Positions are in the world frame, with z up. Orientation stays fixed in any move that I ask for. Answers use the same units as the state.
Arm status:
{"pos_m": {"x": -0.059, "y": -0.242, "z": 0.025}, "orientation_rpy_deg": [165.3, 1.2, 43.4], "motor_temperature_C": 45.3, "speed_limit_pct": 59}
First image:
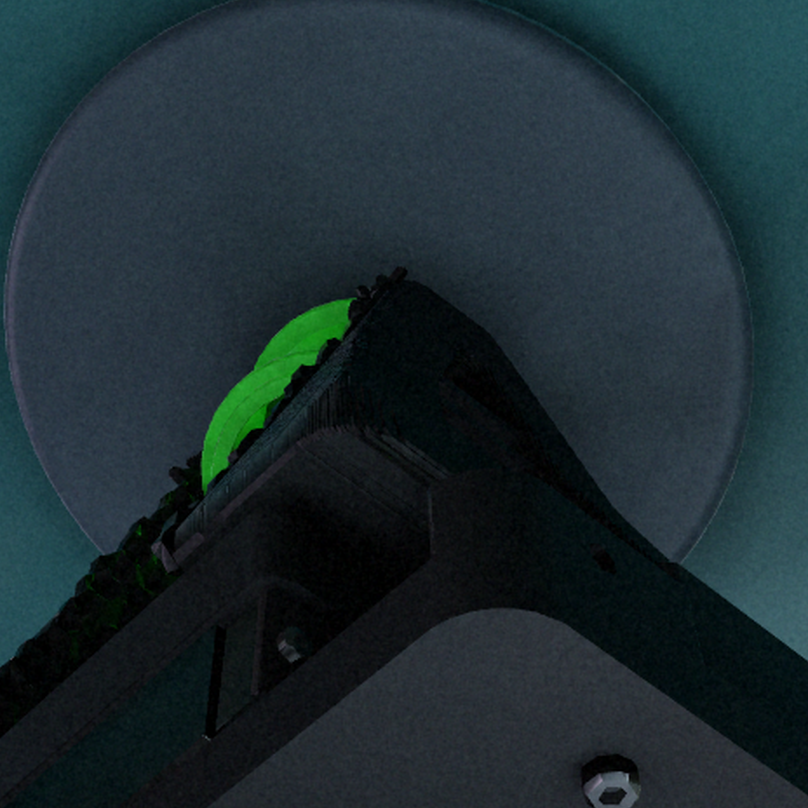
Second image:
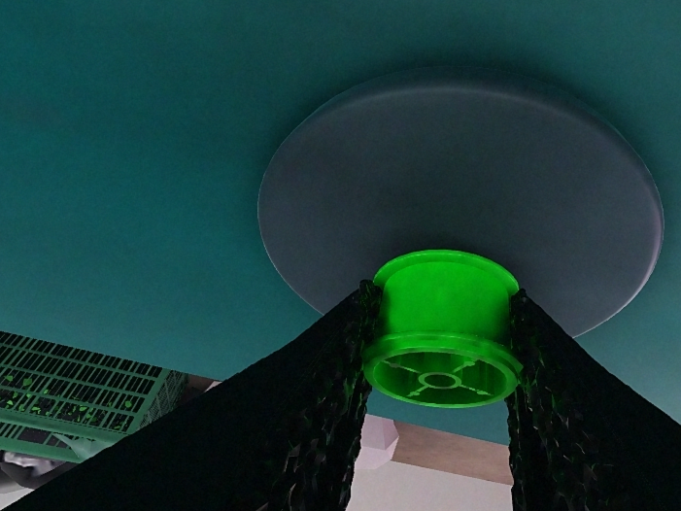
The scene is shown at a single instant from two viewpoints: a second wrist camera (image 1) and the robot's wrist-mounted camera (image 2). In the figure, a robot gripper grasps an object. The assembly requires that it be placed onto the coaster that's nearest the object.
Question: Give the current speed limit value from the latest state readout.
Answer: 59%

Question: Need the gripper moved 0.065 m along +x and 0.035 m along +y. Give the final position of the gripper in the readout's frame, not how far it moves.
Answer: {"x": 0.006, "y": -0.207, "z": 0.025}
